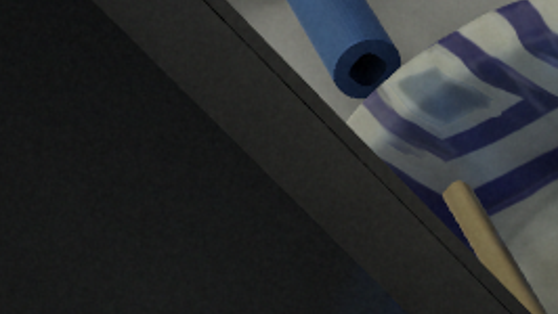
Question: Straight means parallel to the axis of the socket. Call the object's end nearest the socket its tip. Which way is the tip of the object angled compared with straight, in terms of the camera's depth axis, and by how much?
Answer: Away from the camera, 4.0°

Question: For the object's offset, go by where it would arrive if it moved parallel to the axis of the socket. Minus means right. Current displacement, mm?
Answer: -2.5 mm

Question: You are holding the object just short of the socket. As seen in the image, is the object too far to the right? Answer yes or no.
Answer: Yes

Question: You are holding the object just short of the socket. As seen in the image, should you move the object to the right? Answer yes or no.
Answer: No
